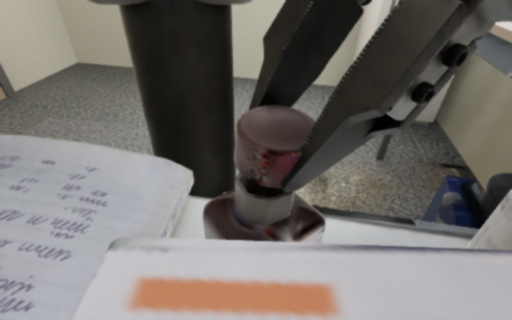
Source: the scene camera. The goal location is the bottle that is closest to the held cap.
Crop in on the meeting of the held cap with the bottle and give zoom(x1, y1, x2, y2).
zoom(190, 90, 330, 230)
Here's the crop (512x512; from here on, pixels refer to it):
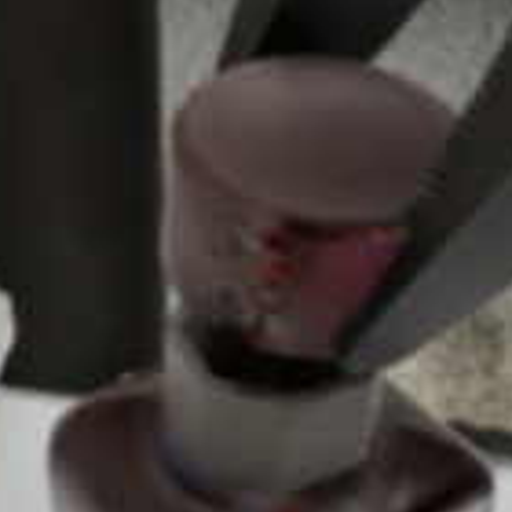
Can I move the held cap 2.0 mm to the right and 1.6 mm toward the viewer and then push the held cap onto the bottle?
Not yet. That move goes the wrong way. Tilt the held cap's top 5 deg to the left and 4 deg away from the viewer, pivoting on its bottom. Move the held cap 2.0 mm to the left and 1.6 mm toward the viewer. Then push it straight on.
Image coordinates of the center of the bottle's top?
[278, 324]
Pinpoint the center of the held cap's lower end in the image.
[303, 259]
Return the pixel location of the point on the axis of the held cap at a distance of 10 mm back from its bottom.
[318, 175]
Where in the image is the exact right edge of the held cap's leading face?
[445, 278]
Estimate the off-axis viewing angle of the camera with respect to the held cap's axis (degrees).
50
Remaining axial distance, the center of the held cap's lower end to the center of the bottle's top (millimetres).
7.1 mm
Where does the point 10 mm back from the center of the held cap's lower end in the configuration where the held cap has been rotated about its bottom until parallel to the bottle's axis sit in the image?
[310, 170]
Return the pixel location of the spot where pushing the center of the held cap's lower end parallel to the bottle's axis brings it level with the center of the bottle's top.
[298, 315]
